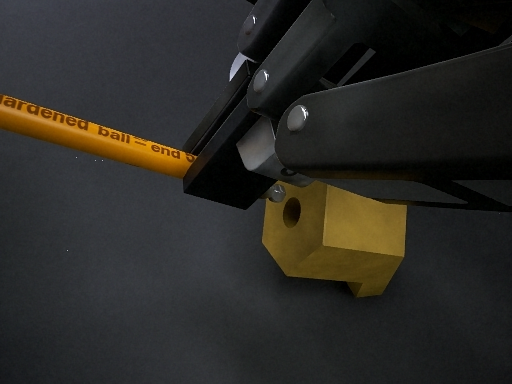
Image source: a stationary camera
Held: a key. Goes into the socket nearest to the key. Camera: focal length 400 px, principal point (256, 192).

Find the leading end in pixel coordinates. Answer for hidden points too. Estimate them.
(281, 195)
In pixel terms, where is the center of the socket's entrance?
(291, 212)
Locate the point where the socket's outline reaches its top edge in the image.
(294, 197)
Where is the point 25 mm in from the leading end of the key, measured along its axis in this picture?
(217, 175)
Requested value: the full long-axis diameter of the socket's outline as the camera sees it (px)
31
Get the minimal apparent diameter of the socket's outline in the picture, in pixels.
17
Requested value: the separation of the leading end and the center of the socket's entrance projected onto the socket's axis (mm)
7.4
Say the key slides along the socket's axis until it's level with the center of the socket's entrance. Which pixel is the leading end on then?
(299, 198)
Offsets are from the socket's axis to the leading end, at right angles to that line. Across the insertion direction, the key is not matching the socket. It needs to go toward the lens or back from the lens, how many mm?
Back from the lens, 3.5 mm.
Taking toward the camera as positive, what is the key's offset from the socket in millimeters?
3.5 mm
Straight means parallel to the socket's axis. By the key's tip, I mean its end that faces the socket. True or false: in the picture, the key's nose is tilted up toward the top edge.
False
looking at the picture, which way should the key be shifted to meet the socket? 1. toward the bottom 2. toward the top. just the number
1
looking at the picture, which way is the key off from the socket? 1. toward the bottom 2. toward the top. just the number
2
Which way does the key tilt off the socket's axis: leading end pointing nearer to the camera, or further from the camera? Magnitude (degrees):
4° further
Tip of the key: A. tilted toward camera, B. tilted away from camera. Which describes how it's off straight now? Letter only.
B
